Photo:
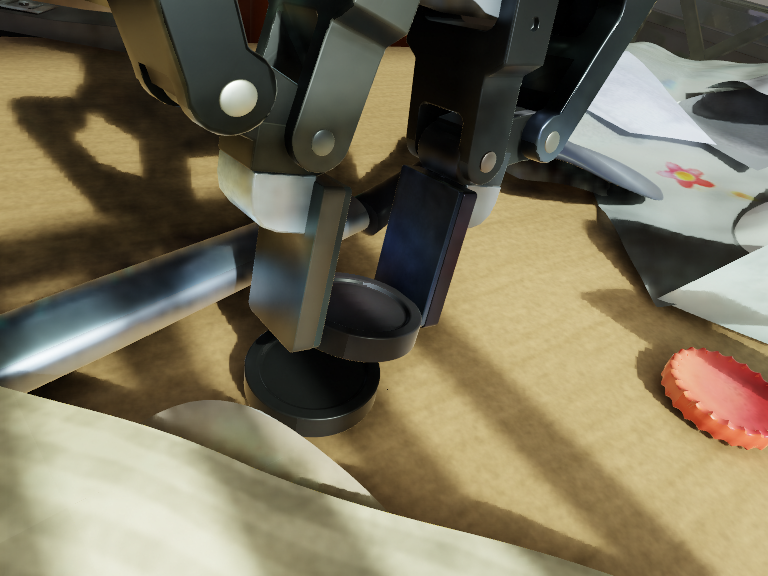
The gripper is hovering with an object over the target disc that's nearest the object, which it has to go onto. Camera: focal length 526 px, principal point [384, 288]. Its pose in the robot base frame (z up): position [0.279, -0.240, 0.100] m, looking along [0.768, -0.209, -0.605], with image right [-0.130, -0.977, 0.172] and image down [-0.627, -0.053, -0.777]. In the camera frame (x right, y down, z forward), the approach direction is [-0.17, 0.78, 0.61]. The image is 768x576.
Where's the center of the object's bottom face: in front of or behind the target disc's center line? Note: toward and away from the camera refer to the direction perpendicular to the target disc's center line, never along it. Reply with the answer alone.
Behind
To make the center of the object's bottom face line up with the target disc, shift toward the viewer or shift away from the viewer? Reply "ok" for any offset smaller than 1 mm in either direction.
Toward
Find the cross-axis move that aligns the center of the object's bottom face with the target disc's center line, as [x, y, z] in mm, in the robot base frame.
[-8.0, 8.9, 0.0]
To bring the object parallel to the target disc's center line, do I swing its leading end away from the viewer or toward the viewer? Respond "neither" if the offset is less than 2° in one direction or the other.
Away
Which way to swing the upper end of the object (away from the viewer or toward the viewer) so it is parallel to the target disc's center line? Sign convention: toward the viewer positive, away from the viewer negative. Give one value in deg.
13
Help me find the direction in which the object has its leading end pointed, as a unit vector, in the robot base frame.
[-0.20, 0.11, -0.97]
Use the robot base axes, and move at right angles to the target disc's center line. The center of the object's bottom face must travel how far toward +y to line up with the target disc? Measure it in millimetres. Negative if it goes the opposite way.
8.9
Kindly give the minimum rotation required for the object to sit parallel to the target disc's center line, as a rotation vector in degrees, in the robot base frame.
[-6, -12, 0]
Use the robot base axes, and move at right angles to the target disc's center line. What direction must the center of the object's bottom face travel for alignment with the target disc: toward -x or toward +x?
-x
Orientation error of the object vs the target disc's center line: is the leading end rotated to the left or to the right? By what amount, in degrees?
Left, 4°
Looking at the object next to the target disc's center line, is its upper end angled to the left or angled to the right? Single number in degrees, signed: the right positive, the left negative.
4
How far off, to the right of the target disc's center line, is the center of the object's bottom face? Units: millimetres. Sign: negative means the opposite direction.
7.5
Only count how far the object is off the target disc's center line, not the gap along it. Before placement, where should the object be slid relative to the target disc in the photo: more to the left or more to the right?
It should be slid more to the left.
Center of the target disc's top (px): [314, 364]
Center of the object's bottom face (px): [351, 325]
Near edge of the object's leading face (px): [349, 361]
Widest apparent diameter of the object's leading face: 131 px
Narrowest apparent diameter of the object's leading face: 64 px
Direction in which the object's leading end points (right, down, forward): [-0.24, 0.88, 0.41]
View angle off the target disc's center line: 43°
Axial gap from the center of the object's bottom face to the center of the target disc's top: 5.8 mm
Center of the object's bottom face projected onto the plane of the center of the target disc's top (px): [348, 341]
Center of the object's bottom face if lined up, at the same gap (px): [316, 347]
